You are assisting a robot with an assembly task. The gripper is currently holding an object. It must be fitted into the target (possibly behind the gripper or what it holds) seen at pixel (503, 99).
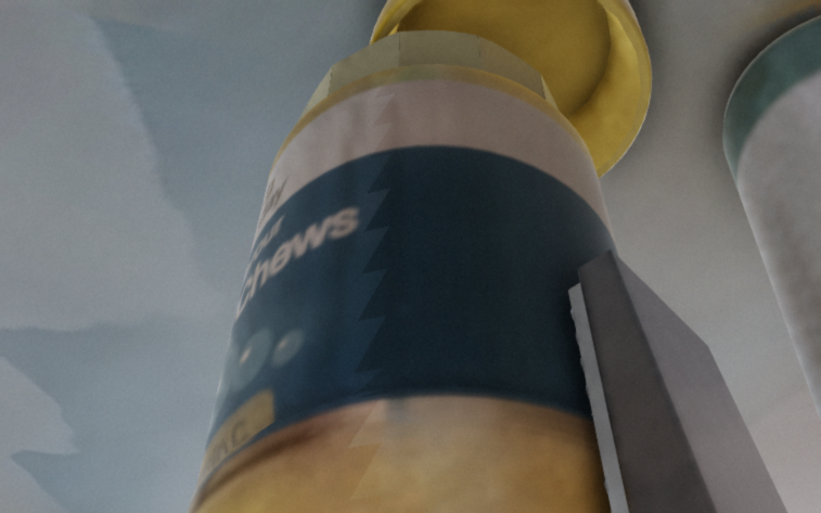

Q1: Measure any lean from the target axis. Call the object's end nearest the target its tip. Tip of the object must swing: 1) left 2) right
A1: 2
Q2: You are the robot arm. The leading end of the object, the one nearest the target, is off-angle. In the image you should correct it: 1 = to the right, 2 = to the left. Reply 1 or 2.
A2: 1
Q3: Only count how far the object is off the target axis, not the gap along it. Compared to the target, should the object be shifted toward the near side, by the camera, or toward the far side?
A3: Toward the near side, 3.7 mm.
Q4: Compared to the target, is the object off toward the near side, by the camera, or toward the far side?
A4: Toward the far side, 3.7 mm.
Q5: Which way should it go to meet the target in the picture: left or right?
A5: Right
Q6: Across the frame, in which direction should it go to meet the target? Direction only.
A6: right
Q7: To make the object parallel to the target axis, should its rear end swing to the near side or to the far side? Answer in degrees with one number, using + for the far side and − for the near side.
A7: +1
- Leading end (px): (430, 149)
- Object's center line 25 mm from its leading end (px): (432, 226)
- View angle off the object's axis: 34 deg
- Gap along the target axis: 12.8 mm
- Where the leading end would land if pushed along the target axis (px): (432, 114)
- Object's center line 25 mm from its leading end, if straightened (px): (425, 228)
